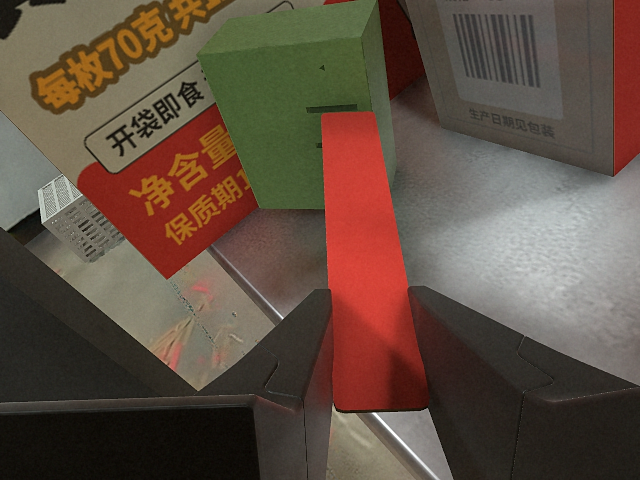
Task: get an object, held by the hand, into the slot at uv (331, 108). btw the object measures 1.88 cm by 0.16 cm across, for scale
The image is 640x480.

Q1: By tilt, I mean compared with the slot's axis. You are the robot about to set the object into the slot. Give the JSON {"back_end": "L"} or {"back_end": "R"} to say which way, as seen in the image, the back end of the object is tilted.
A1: {"back_end": "R"}

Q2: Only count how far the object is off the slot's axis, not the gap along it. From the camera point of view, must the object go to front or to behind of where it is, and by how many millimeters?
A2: To behind, 5.8 mm

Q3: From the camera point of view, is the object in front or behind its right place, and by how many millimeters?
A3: In front, 5.8 mm

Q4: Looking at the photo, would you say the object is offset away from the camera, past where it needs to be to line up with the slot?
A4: No

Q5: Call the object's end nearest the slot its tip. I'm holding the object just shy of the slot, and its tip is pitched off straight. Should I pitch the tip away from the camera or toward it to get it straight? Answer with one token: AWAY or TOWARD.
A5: TOWARD

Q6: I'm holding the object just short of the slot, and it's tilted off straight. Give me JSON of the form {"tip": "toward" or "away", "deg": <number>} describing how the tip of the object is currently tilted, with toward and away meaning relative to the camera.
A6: {"tip": "away", "deg": 6}

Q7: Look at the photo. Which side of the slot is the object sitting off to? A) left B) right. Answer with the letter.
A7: B

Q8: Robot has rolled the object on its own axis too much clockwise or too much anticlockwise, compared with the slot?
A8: clockwise

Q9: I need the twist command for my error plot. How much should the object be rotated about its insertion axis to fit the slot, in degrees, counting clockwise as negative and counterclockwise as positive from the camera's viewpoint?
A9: 11°

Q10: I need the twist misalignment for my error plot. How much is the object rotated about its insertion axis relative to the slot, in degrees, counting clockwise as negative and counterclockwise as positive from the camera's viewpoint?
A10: -11°
